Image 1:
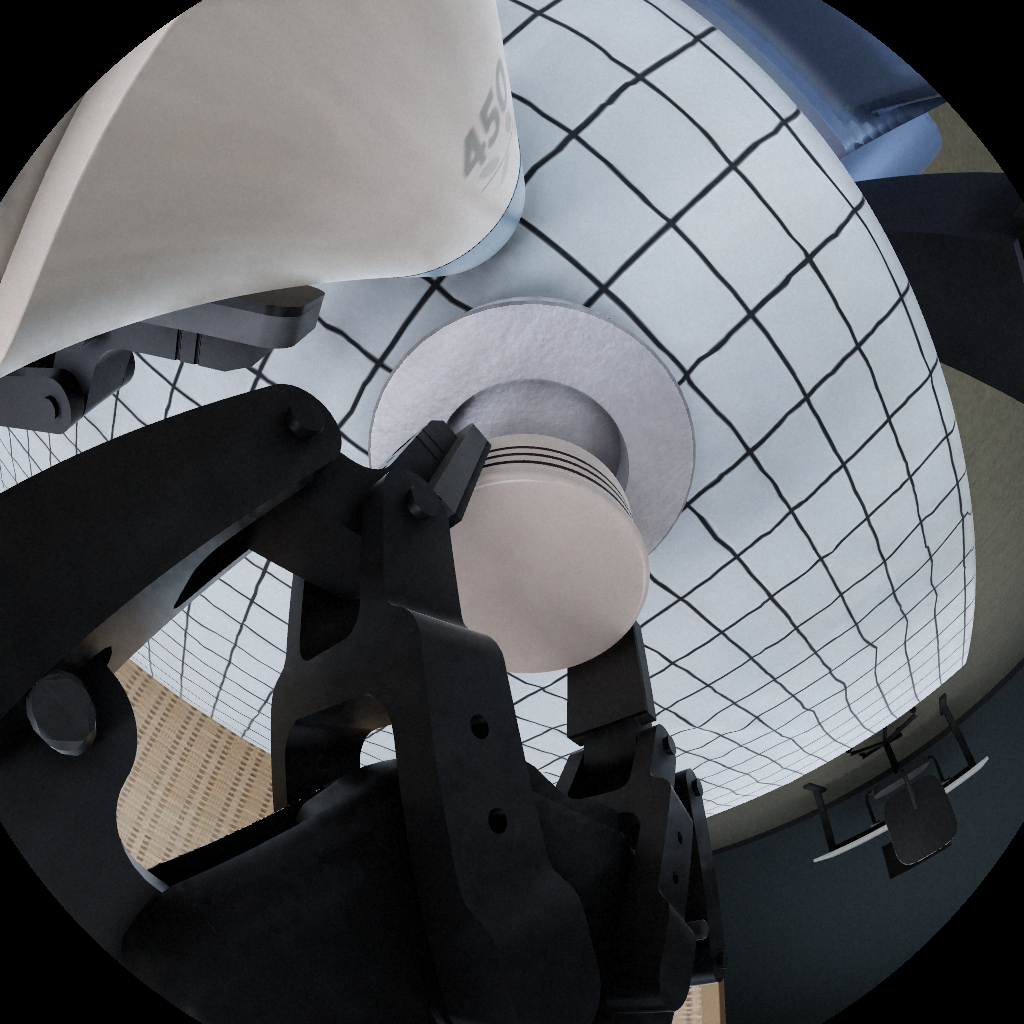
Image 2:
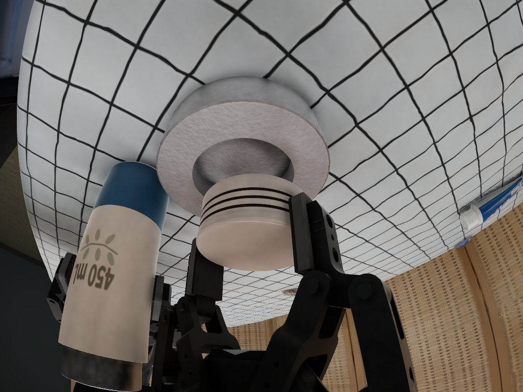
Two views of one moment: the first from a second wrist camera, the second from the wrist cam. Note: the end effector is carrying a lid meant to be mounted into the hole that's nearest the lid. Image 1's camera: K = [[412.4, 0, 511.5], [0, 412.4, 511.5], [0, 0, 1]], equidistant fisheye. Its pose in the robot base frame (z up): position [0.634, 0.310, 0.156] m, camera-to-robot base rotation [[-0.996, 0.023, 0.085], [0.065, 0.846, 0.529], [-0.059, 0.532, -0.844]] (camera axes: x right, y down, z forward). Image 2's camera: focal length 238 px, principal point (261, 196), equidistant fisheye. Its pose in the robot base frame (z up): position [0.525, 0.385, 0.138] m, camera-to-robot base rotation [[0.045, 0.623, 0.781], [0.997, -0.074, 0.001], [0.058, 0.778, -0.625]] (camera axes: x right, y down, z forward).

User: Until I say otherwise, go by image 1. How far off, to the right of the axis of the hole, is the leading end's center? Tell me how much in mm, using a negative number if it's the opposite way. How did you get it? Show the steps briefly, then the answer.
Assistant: Leading end at (525, 535), hole at (530, 475)
Gap along the axis ≈ 25.2 mm
Pushed straight in, it lands at (528, 493)
Its miss has a component of 1.8 px to the left
Scale that way ≈ 2.91 px/mm
Offset = 1.8 / 2.91 = 0.6 mm
Final answer: -0.6
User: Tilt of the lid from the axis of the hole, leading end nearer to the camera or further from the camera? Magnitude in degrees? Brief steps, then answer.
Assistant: If it were straight, the lid would be seen about 36° from end-on
It's seen about 32° from end-on
Its tail end leans 36 - 32 = 4° nearer to the camera, so its leading end points further from the camera
Final answer: 4° further
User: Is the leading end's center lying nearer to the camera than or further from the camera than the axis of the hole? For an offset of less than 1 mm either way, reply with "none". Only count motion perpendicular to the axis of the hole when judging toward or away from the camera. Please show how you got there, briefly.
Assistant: Image 1: leading end at (525, 535), hole at (530, 475)
Image 2: leading end at (255, 210), hole at (243, 178)
Let g be the gap along the axis, d the offset away from image 1's camera, and s the offset to the right in image 1
s ≈ -0.6 mm
In image 1 it looks 17.9 mm out along the axis: 0.46 g + 0.89 d = 17.9
In image 2 it looks 18.8 mm out along the axis: 0.73 g - 0.01 d - 0.68 s = 18.8
Solving: g = 25.3 mm, d = 7.0 mm
Final answer: further
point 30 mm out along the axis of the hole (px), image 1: (528, 525)
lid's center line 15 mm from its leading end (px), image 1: (523, 565)
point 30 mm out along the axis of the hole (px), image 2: (243, 216)
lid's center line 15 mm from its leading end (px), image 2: (255, 232)
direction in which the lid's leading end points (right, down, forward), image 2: [0.00, -0.78, 0.62]
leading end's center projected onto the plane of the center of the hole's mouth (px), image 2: (254, 179)
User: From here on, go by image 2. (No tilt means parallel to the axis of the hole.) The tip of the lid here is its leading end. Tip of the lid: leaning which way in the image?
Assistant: Right
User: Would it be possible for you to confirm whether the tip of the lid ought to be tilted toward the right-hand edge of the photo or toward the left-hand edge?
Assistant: It ought to be tilted toward the left-hand edge.
